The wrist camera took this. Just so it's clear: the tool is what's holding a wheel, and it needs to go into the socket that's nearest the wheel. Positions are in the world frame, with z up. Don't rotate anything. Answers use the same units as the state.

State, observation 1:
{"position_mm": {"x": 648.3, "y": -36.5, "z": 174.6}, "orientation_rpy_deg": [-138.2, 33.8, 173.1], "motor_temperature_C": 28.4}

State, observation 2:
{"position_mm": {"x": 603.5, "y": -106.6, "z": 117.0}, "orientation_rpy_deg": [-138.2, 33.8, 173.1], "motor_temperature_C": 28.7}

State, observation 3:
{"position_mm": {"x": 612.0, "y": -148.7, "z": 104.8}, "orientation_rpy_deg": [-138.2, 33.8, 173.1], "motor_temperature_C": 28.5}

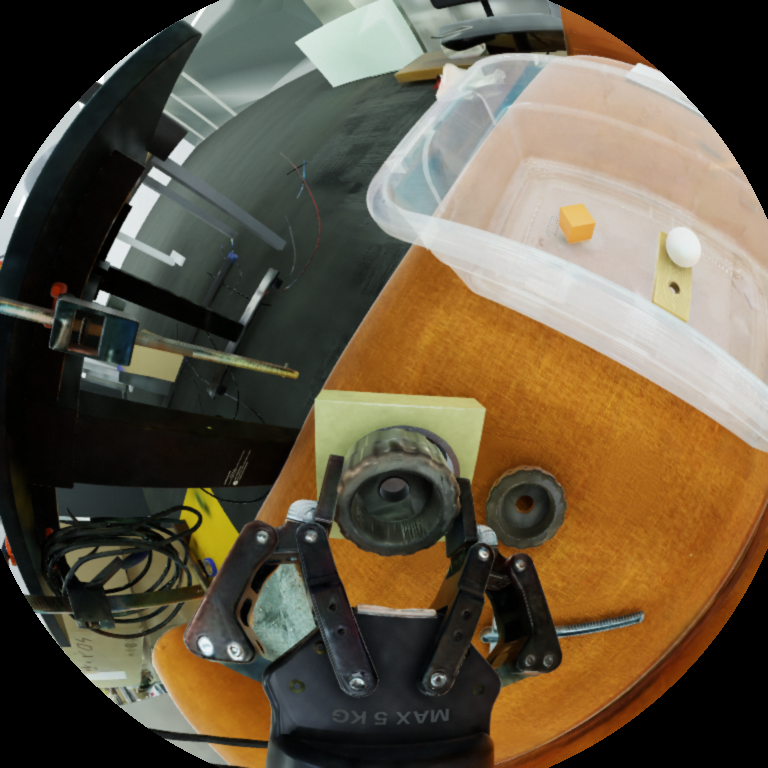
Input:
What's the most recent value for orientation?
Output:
[-138.2, 33.8, 173.1]
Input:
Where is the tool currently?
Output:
{"x": 612.0, "y": -148.7, "z": 104.8}
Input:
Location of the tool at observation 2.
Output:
{"x": 603.5, "y": -106.6, "z": 117.0}
